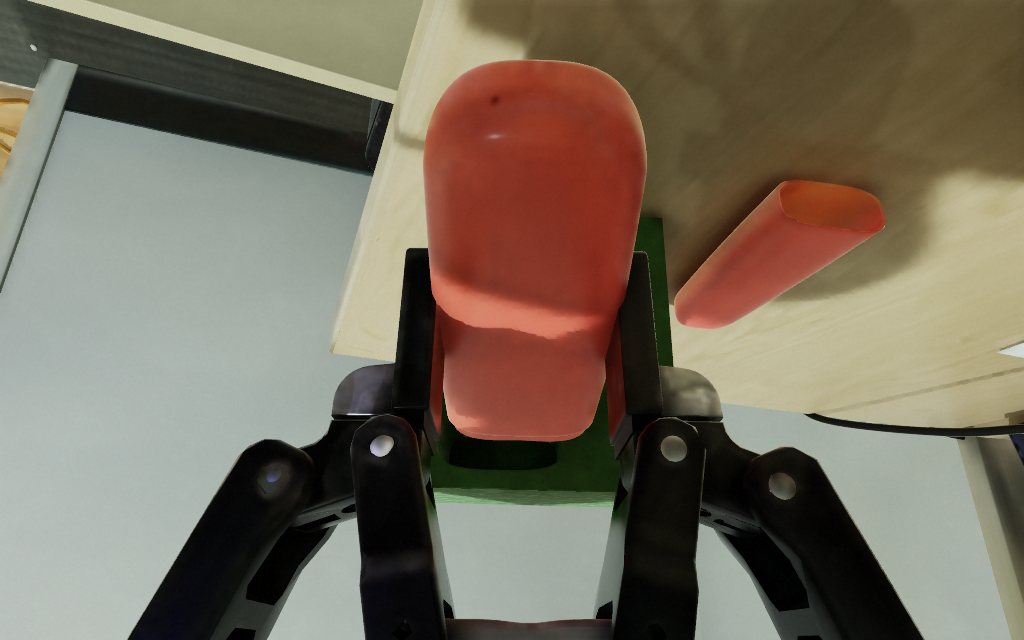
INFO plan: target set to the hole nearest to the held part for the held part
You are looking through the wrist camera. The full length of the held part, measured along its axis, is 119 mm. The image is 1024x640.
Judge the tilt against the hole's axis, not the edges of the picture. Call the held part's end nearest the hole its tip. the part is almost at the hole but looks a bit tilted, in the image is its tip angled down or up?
its tip is angled down.
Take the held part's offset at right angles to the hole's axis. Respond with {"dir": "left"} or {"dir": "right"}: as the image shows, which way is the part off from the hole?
{"dir": "right"}
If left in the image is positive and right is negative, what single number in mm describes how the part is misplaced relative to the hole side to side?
-7.0 mm
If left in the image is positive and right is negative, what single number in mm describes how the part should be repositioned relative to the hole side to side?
+7.0 mm
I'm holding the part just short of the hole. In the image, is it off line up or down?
up
